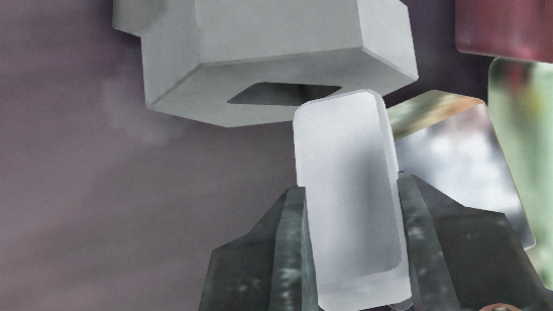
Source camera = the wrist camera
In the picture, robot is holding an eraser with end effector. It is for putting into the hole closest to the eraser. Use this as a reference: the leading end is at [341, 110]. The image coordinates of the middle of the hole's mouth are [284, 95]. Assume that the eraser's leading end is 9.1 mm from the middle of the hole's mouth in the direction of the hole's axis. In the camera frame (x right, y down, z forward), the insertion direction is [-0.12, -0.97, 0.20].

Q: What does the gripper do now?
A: Swing the eraser's rear end 23 degrees farther from the camera, pivoting on its leading end. Twist it 43 degrees clockwise, as seen from its rear end. Shift the eraser 12 mm left and 15 mm farther from the camera. Then slide it straight in.
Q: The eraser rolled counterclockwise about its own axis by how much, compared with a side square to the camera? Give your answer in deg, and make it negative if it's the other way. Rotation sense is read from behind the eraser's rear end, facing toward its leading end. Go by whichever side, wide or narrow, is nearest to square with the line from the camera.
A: 7
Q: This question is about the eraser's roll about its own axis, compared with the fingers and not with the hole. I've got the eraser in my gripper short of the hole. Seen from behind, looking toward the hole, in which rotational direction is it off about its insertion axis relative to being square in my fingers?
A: Counter-clockwise
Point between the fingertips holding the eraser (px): [350, 191]
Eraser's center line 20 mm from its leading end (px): [352, 192]
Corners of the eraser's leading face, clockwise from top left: [295, 100], [375, 83], [385, 119], [311, 135]
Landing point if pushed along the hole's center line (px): [336, 69]
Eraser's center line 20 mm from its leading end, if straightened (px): [354, 204]
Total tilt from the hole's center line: 23 degrees
